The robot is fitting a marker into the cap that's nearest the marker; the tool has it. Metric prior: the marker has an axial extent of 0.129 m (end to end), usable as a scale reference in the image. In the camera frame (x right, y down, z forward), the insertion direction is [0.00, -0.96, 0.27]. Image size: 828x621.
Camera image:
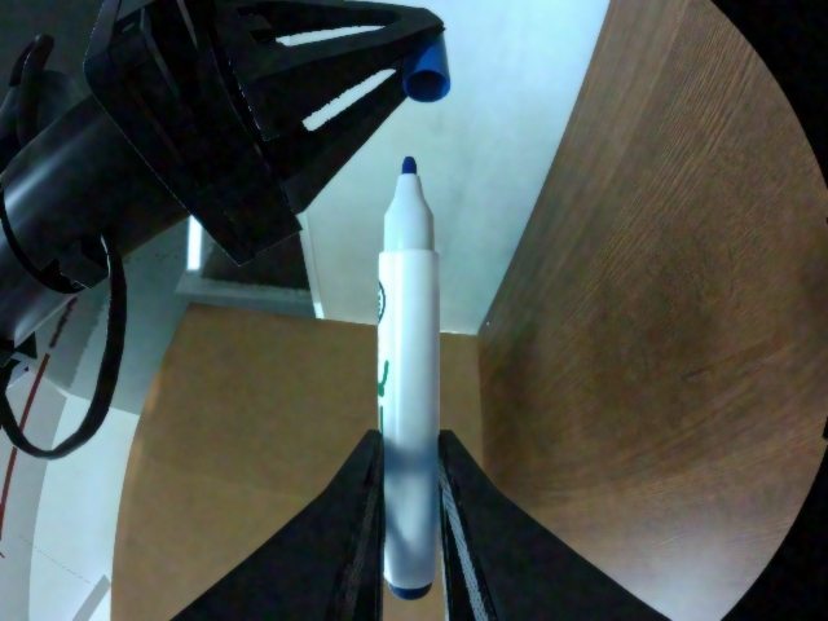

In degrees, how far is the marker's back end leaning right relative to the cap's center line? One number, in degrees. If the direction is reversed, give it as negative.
0
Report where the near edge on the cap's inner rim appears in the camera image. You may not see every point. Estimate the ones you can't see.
(426, 70)
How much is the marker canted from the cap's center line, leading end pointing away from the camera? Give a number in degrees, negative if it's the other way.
-14
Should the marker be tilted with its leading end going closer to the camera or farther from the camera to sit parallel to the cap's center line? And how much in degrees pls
farther, 14°
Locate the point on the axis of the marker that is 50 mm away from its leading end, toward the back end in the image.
(408, 342)
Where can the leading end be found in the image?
(409, 156)
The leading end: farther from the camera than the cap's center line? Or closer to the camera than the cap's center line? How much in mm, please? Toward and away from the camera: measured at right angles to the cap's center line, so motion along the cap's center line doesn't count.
farther, 0.3 mm
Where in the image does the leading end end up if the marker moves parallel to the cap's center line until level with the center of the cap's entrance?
(410, 86)
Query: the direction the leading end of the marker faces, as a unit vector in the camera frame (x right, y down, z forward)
[0.00, -1.00, 0.02]
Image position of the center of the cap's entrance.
(426, 86)
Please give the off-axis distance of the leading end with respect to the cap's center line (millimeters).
5.4 mm
